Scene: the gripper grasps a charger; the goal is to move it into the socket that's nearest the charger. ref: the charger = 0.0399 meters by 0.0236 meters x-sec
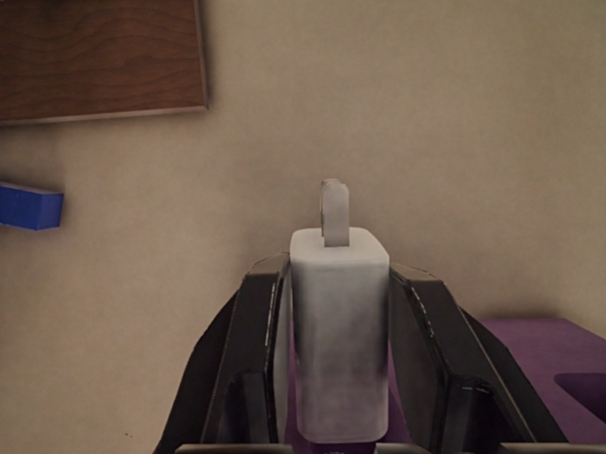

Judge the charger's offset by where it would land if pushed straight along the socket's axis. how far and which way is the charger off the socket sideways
4.5 mm left
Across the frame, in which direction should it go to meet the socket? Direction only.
right
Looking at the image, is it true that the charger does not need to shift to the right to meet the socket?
No
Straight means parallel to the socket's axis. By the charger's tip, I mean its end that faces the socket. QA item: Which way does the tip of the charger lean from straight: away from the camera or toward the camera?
The tip leans 5° away from the camera.
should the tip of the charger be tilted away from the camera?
no
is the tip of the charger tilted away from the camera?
yes
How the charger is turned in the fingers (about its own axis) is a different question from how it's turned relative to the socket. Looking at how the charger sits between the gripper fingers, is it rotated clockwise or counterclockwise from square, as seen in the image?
Counterclockwise
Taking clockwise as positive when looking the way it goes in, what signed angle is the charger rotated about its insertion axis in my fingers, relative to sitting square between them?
-2°
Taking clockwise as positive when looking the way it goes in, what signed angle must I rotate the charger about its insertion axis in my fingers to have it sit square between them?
2°
